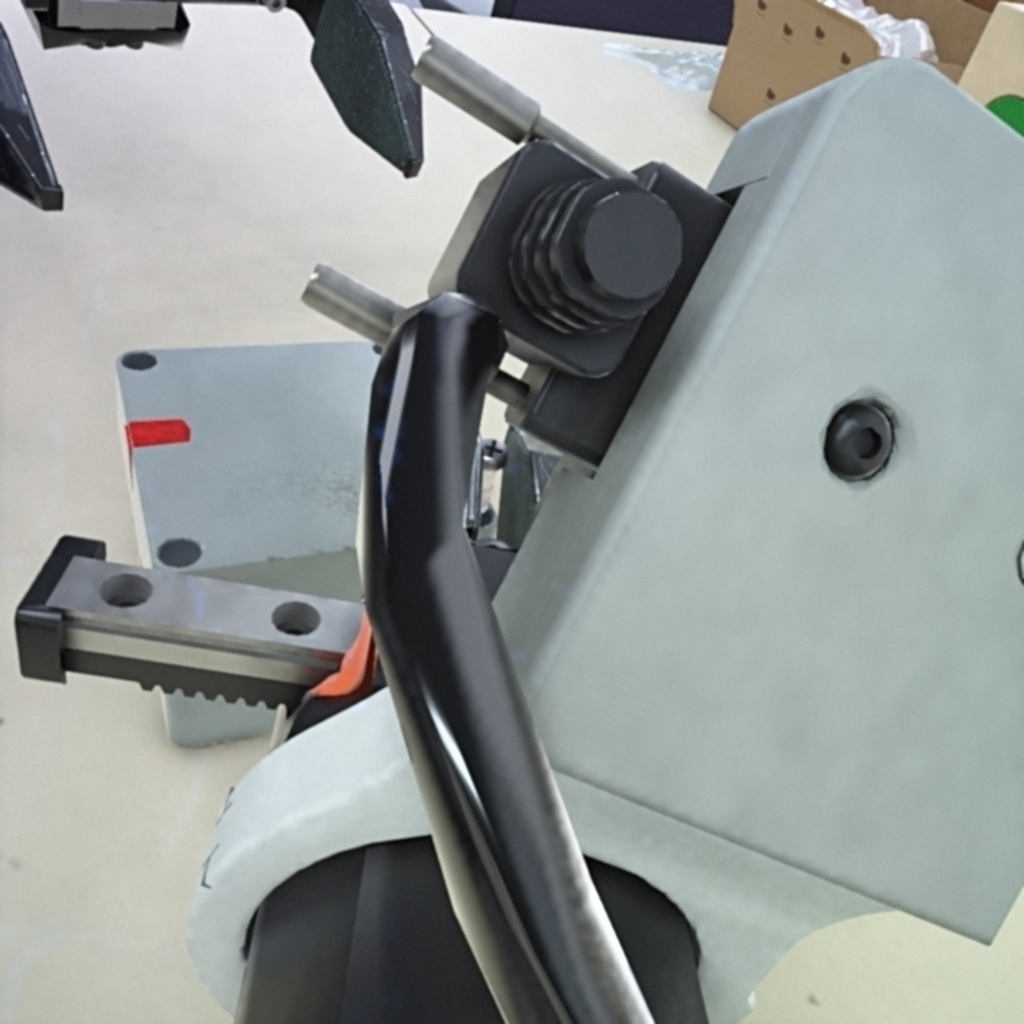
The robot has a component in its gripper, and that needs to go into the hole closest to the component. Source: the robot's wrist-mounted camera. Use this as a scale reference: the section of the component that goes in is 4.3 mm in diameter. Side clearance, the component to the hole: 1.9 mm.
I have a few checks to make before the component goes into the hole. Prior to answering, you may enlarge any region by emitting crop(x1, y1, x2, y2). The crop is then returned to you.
crop(380, 380, 590, 590)
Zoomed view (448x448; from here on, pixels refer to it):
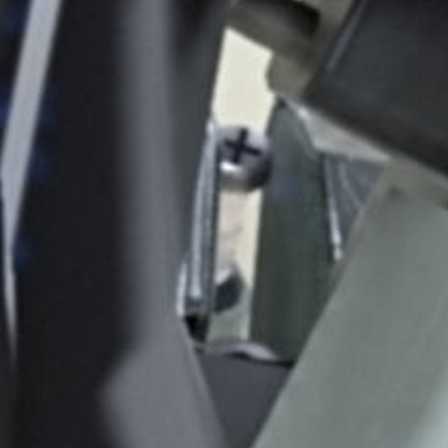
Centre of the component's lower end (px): (209, 270)
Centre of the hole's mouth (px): (204, 286)
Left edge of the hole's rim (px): (165, 277)
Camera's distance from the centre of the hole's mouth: 20.8 cm
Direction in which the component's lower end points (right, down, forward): [-0.15, 0.48, 0.87]
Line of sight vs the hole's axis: 49°
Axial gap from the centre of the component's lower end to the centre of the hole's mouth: 2.6 mm
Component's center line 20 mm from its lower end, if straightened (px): (244, 117)
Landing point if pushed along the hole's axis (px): (205, 289)

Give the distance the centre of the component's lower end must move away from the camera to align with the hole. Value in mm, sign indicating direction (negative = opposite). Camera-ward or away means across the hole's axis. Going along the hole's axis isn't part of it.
+0.4

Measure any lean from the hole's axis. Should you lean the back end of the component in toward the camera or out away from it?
away

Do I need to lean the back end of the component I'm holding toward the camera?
No.
